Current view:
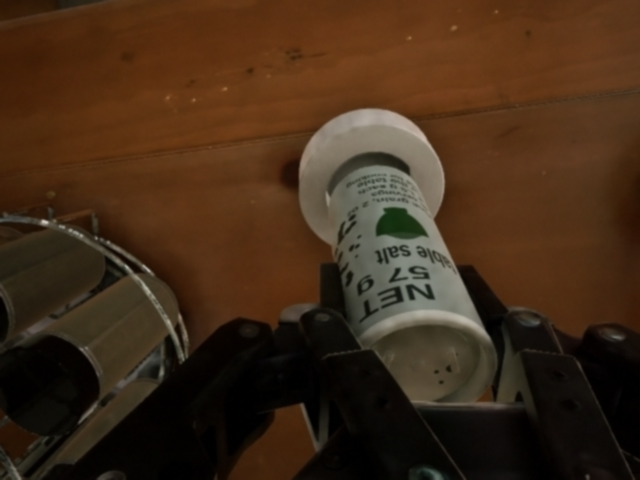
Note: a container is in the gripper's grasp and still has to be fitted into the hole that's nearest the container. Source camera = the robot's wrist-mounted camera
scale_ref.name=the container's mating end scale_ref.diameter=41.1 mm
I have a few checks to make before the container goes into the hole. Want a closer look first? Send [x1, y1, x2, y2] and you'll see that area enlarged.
[220, 50, 600, 430]
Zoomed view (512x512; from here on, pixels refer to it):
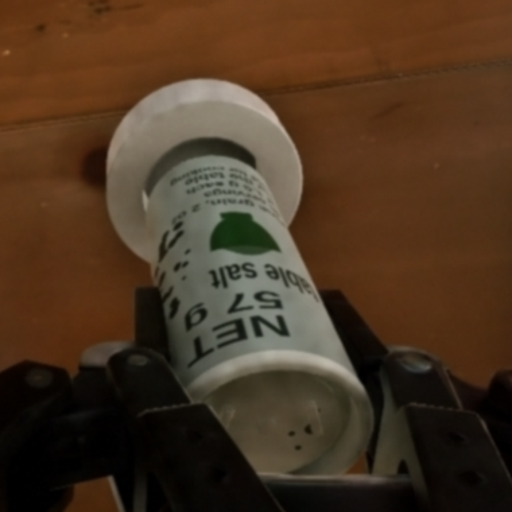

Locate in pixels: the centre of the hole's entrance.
(204, 194)

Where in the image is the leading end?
(208, 212)

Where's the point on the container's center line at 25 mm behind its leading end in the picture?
(218, 252)

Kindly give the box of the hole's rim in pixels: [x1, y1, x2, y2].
[143, 137, 265, 246]

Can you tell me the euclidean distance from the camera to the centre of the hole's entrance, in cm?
22.4 cm

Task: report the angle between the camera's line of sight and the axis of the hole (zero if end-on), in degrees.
28

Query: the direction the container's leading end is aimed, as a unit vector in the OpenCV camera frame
[-0.03, -0.53, 0.85]

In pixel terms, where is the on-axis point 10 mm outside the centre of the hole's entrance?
(208, 208)

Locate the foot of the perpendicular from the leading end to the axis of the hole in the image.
(210, 216)

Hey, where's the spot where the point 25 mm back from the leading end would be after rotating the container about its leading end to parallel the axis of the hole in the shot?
(219, 253)

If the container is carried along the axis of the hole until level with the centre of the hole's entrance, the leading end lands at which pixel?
(202, 190)

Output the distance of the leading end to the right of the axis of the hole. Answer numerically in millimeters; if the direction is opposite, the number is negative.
-0.2

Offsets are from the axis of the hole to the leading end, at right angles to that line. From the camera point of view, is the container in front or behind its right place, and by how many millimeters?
In front, 1.8 mm

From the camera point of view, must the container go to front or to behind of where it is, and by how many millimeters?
To behind, 1.8 mm

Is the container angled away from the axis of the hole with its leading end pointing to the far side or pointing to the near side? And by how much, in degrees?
0°
